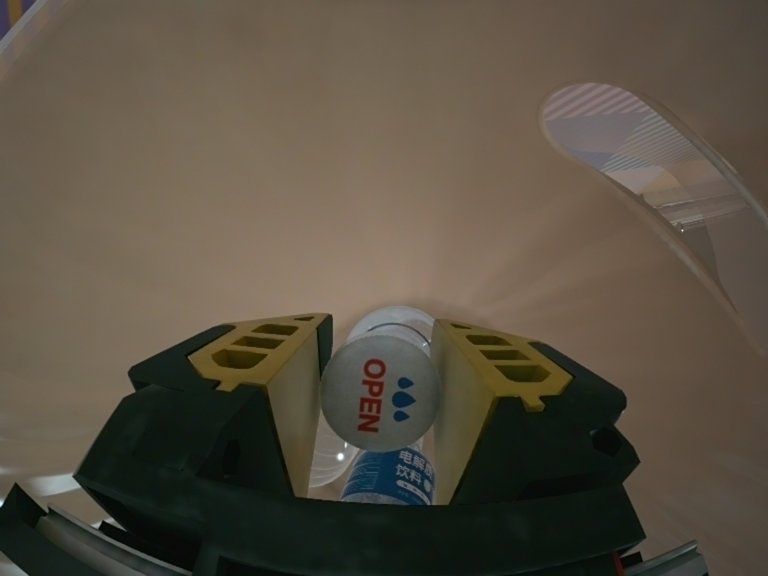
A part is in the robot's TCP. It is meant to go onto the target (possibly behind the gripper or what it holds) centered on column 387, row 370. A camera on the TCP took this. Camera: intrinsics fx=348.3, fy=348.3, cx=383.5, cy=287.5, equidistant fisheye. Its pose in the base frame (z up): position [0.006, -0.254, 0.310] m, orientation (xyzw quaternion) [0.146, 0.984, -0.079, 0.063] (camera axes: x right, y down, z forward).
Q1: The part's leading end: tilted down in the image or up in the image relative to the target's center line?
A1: up
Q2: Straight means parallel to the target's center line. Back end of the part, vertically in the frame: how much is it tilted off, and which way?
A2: 5°, down
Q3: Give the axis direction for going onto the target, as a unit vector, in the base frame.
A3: [0.00, 0.00, -1.00]
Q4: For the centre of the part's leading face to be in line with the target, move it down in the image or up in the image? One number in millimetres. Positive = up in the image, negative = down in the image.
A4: 3.5
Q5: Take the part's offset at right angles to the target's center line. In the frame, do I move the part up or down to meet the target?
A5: up
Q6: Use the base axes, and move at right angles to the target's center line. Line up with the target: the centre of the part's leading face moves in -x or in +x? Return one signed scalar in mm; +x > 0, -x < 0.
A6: -1.4
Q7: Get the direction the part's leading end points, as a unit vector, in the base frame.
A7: [0.14, -0.14, -0.98]
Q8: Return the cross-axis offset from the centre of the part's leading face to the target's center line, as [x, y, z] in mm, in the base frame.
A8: [-1.4, -3.3, 0.0]
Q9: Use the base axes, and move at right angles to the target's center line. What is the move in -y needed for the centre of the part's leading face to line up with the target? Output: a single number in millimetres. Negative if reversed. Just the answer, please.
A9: 3.3
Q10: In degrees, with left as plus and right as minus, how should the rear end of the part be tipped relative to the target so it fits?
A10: +10°
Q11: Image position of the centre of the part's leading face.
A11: (380, 385)
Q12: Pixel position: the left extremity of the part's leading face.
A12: (324, 385)
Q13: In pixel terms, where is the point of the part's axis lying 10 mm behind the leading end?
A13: (380, 393)
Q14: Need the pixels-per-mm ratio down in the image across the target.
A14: 2.8
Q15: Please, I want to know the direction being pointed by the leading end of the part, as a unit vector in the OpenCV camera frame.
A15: [-0.03, 0.04, 1.00]
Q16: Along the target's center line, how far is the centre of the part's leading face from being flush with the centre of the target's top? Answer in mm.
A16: Hard to tell from nearly end-on: about 6 to 20 mm. A look from the side would help.
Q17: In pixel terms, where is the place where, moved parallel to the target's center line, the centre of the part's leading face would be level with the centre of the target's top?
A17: (386, 380)
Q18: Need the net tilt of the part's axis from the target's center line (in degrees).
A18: 11°
